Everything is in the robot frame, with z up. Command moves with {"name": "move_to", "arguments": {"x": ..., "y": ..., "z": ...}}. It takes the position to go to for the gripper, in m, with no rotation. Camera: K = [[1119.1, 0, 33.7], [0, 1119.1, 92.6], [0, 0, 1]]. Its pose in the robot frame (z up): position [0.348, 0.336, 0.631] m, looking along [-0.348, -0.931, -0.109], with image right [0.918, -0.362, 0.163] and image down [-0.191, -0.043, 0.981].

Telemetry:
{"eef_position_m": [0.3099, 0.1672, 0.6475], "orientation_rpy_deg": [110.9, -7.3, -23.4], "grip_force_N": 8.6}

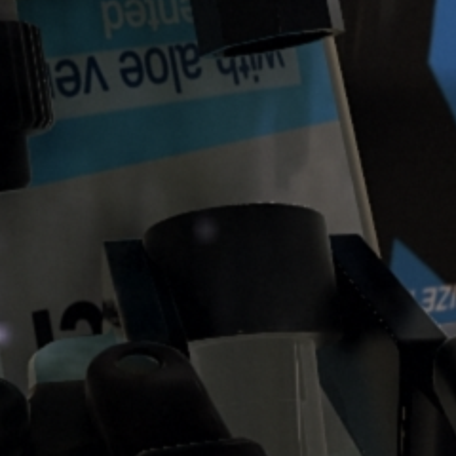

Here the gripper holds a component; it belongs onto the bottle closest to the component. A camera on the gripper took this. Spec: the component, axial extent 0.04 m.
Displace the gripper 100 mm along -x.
{"name": "move_to", "arguments": {"x": 0.2099, "y": 0.1672, "z": 0.6475}}
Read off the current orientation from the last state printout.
[110.9, -7.3, -23.4]
